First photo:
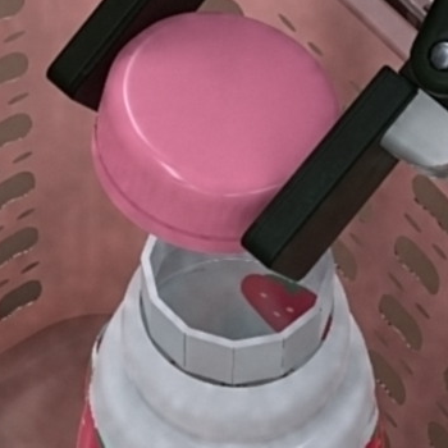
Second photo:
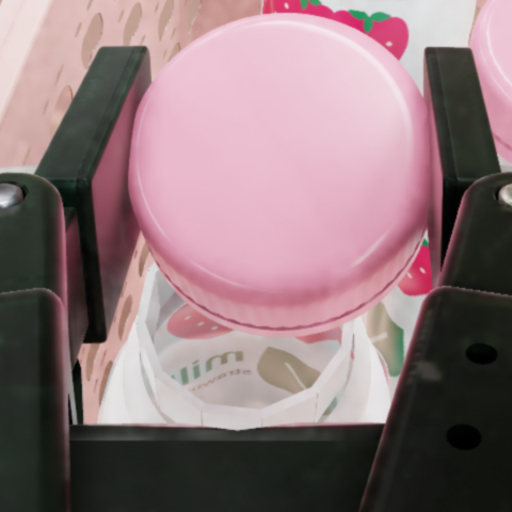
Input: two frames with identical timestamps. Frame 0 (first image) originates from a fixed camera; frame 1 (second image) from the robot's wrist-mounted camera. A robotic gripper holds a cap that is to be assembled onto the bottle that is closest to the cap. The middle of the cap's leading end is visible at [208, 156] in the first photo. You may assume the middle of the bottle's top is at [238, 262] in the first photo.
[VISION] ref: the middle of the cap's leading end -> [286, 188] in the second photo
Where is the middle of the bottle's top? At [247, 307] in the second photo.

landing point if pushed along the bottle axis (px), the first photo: [206, 253]
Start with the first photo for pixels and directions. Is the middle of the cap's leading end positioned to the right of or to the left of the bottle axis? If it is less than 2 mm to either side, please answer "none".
left
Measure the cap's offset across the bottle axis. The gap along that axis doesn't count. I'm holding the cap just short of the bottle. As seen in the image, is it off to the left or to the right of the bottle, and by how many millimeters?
To the left, 5.8 mm
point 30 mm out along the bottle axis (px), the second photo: [246, 210]
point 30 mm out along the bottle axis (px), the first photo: [242, 172]
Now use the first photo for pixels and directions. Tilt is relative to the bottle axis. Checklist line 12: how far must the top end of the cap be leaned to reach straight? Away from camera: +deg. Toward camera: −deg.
-5.2°
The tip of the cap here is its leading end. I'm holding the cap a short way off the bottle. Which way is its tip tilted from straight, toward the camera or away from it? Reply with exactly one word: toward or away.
toward
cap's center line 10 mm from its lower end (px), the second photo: [282, 161]
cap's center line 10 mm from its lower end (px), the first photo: [219, 120]
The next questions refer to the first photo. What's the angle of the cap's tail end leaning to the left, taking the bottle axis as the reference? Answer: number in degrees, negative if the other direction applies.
-9.2
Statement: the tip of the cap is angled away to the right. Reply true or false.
false
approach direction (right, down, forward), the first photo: [0.02, 0.60, 0.80]
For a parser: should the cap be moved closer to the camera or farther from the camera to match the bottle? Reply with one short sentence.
It should be moved closer to the camera.
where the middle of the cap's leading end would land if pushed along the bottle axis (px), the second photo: [282, 293]
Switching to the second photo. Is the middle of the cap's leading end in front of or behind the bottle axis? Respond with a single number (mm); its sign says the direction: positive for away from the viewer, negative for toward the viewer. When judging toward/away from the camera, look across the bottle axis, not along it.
2.3
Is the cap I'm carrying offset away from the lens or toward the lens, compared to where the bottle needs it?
It's offset away from the lens.
